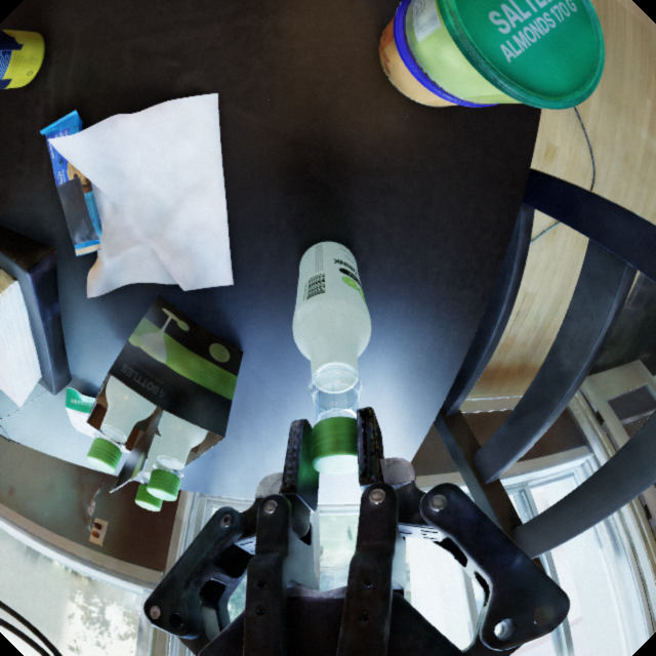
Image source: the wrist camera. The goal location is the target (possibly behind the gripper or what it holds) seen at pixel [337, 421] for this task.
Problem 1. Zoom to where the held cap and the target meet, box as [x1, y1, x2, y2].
[290, 390, 400, 500]
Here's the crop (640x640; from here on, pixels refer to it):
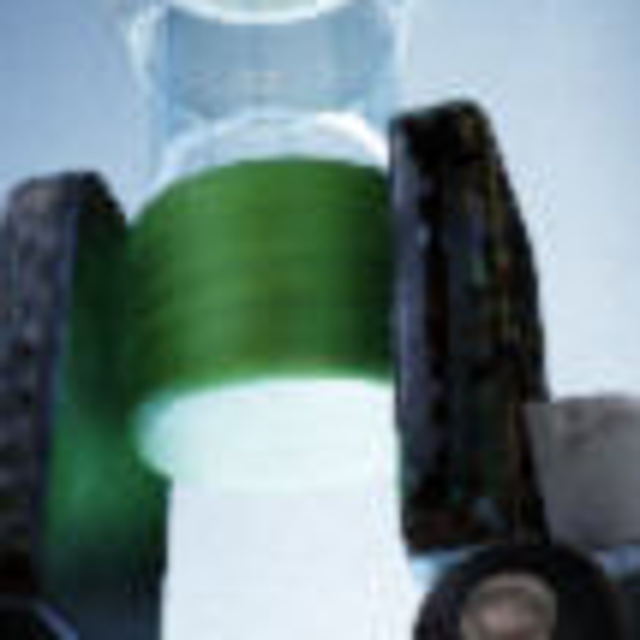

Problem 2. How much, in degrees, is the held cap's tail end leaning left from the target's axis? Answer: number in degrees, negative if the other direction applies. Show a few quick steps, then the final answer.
Leading end at [286, 238]
10 mm back along its center line: [290, 350]
If it were straight, that would be at [293, 346]
The difference has a component of 3.2 px left
At about 13.47 px/mm, that's 3.2 / 13.47 = 0.2 mm
Its tail end leans asin(0.2 / 10) = 1° that way, so its leading end points right
=> 1

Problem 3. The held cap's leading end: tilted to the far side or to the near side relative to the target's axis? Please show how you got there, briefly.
If it were straight, the held cap would be seen about 56° from end-on
It's seen about 60° from end-on
Its tail end leans 60 - 56 = 4° to the far side, so its leading end points to the near side
=> Near side

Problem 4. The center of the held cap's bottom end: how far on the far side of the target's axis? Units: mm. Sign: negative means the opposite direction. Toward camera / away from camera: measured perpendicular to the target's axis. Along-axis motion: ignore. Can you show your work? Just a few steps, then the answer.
Leading end at [286, 238], target at [278, 183]
Gap along the axis ≈ 3.7 mm
Pushed straight on, it lands at [284, 200]
Its miss has a component of 17.6 px to the far side
Scale that way ≈ 7.19 px/mm
Offset = 17.6 / 7.19 = 2.4 mm
=> 2.4

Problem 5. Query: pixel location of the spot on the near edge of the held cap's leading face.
[281, 151]

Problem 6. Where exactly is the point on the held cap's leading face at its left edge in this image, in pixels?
[122, 243]

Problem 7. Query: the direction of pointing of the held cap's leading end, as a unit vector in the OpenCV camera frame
[-0.01, -0.65, 0.76]
